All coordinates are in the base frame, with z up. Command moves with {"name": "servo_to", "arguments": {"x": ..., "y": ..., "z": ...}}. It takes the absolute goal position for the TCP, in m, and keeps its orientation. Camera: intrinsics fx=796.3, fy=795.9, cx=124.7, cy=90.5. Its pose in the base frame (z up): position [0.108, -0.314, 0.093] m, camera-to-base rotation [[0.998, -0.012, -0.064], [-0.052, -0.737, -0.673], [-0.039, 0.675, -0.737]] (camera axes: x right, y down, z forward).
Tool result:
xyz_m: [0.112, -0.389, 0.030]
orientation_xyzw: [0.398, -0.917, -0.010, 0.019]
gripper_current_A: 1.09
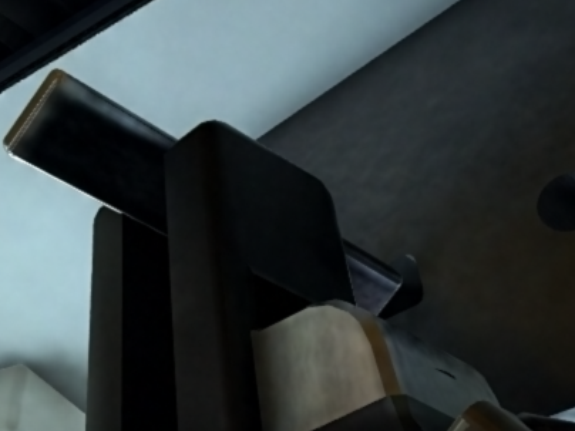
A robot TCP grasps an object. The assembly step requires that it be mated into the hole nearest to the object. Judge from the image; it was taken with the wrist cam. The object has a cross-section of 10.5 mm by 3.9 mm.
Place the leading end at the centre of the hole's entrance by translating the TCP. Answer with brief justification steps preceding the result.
Now at [0.112, -0.389, 0.030]
Move by [0.001, -0.002, -0.002]
x: 0.112 + 0.001 = 0.113
y: -0.389 - 0.002 = -0.391
z: 0.030 - 0.002 = 0.028
Final answer: {"name": "servo_to", "arguments": {"x": 0.113, "y": -0.391, "z": 0.028}}
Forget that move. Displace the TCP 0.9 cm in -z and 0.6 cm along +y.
{"name": "servo_to", "arguments": {"x": 0.112, "y": -0.383, "z": 0.021}}
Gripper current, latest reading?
1.09 A
